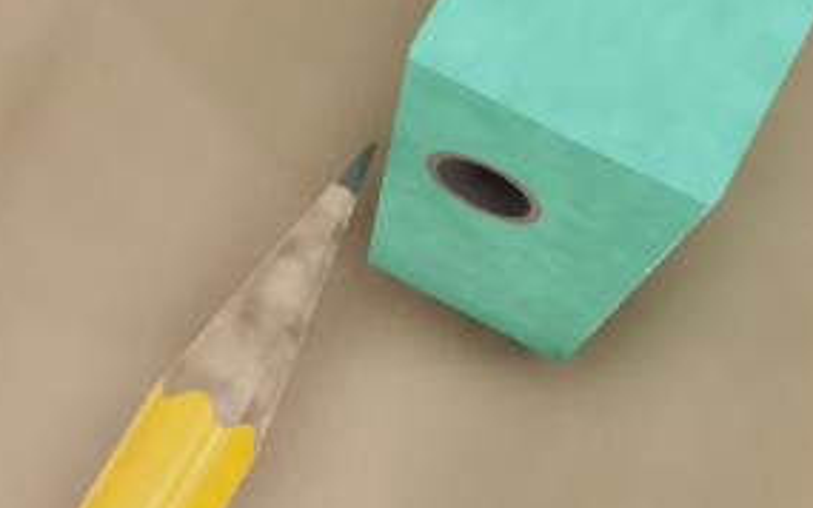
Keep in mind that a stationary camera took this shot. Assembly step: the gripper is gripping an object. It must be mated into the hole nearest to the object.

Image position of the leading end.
x=373, y=143

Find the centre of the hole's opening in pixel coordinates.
x=483, y=188

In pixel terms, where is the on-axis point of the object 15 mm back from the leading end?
x=249, y=346

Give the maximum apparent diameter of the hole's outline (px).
105

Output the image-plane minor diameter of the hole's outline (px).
39

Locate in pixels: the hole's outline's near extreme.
x=495, y=172

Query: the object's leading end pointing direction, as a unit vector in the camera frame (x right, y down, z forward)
[0.51, -0.84, 0.20]

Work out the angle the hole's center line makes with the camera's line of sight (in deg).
69

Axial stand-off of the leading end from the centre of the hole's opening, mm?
1 mm

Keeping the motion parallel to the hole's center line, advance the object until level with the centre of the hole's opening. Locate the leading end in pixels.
x=380, y=132

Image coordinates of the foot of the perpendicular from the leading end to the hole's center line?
x=476, y=200

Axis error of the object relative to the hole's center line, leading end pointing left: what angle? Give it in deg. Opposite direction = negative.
-1

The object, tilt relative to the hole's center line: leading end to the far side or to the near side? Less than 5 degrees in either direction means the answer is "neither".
neither

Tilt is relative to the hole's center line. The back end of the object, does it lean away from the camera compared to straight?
No

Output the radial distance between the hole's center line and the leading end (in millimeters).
7
